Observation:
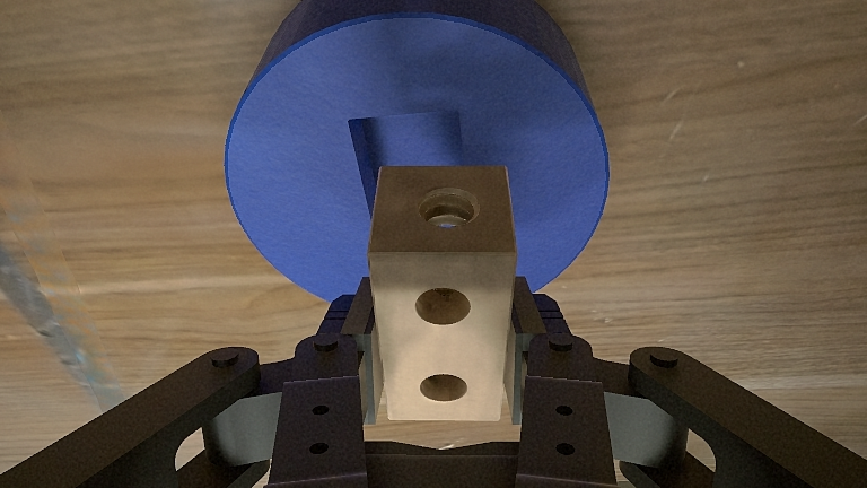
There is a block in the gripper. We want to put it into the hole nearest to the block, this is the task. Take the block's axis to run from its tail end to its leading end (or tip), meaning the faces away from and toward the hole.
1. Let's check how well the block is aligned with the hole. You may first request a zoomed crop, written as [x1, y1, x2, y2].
[150, 0, 600, 450]
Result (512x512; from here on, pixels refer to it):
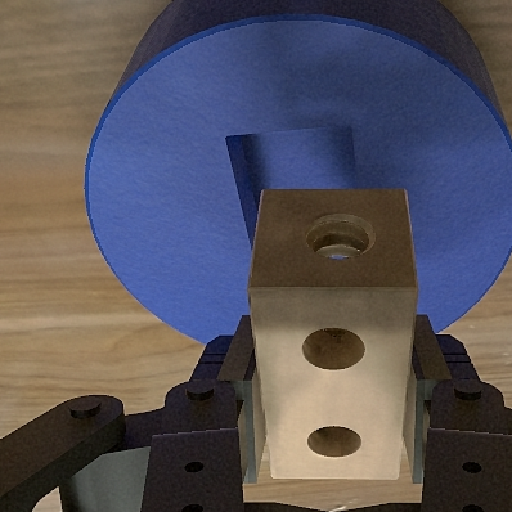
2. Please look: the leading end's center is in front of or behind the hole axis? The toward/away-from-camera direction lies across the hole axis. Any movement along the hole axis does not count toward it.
In front
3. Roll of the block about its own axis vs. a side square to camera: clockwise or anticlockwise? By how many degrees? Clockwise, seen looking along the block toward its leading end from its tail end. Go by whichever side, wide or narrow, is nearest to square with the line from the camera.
1 degree anticlockwise
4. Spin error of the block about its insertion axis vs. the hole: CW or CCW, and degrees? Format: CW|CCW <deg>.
CW 5
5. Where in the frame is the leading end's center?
(334, 294)
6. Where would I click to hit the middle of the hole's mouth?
(303, 229)
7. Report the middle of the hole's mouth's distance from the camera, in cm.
19.3 cm
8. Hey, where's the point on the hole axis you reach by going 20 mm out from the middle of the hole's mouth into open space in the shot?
(300, 277)
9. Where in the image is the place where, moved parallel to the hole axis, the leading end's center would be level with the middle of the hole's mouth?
(335, 200)
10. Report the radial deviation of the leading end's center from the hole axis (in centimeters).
1.3
